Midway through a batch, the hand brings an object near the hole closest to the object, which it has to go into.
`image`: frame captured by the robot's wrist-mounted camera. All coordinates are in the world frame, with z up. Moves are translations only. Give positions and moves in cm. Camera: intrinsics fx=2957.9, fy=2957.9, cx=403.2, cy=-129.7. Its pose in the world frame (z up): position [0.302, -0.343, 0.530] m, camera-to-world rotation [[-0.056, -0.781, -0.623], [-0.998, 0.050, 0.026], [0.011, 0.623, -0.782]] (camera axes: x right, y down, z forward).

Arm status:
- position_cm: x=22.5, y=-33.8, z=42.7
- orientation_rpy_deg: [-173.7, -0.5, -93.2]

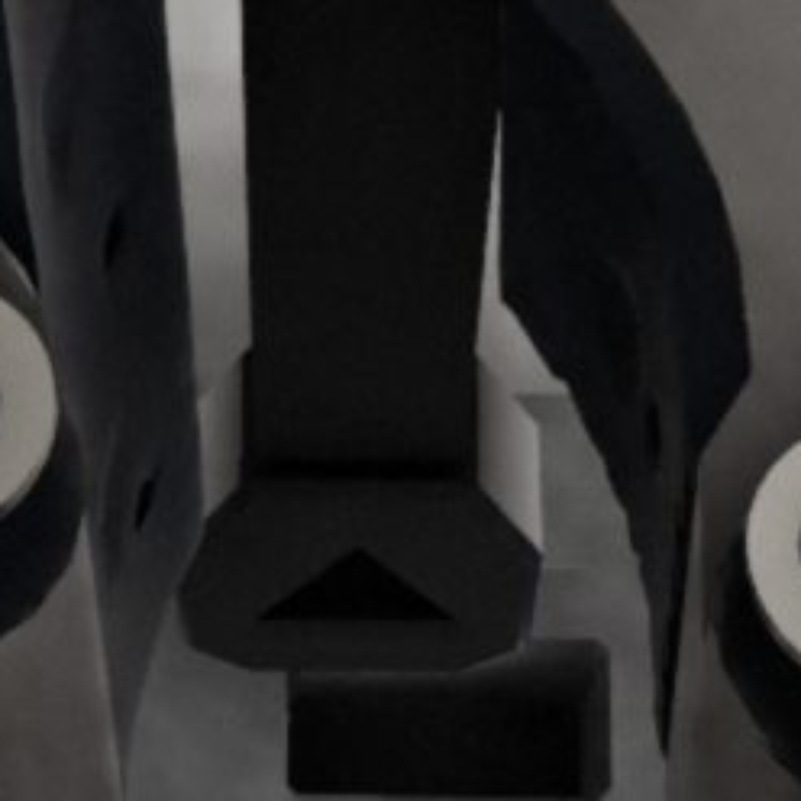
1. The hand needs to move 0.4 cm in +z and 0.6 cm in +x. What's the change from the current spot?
x=0.6, y=0.0, z=0.4
